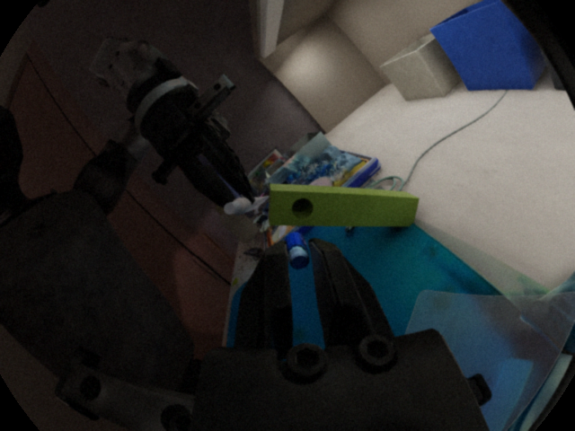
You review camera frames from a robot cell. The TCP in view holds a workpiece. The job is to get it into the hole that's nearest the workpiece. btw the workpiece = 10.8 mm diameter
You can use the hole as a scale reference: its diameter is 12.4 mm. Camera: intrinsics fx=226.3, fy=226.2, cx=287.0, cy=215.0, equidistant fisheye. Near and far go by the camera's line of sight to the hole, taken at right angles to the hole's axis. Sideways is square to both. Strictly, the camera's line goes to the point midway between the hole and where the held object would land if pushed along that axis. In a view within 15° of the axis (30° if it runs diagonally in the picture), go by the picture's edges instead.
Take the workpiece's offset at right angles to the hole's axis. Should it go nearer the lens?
Yes
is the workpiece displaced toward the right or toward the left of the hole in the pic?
toward the left
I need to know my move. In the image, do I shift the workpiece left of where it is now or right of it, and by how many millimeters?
Right of it, 10.9 mm
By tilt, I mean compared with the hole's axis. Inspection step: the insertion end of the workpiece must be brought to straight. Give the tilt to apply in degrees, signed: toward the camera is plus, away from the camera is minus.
-3.1°
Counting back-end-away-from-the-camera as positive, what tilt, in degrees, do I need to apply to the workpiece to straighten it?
-3.1 degrees
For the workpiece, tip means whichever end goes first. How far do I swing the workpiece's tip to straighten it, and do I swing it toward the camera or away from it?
3.1°, away from the camera
